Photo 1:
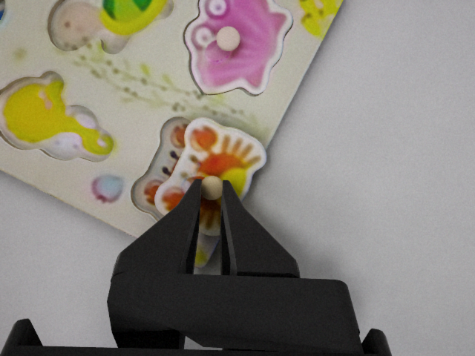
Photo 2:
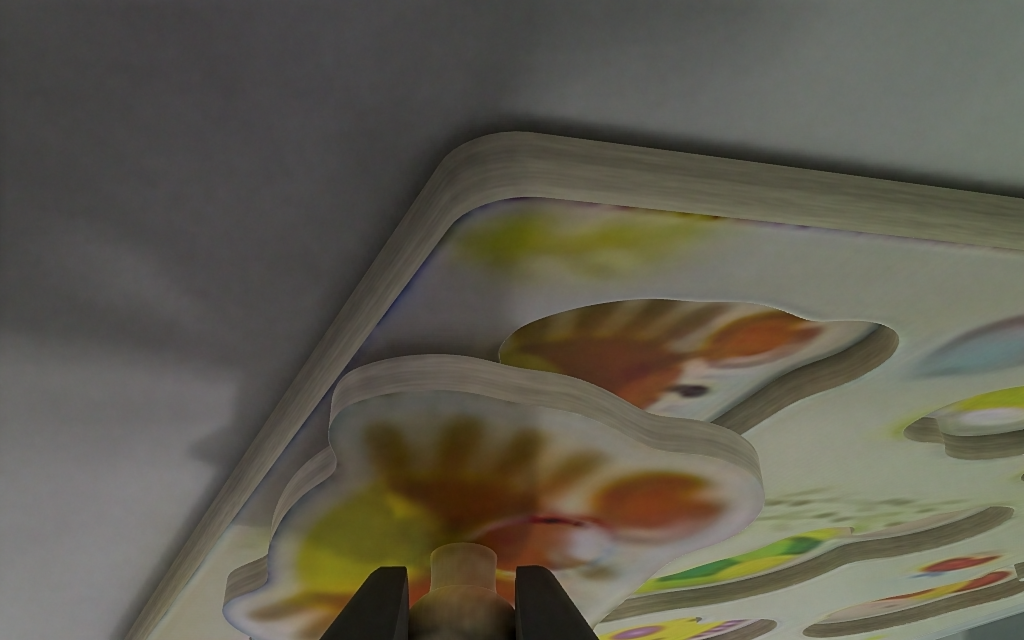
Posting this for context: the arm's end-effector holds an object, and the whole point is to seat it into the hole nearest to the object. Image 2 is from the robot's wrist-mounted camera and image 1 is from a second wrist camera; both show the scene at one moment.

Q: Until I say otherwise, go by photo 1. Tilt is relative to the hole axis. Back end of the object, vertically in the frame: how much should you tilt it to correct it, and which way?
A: 14°, up

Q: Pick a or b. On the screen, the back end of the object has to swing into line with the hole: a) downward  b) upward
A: b

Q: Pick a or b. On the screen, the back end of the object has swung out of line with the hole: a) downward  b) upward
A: a

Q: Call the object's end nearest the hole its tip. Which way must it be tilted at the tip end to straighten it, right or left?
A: right

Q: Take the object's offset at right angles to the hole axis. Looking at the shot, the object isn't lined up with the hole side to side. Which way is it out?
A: Right

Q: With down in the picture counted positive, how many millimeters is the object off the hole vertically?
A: 0.6 mm

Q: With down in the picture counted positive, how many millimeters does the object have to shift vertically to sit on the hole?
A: -0.6 mm

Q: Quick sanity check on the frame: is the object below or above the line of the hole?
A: Below
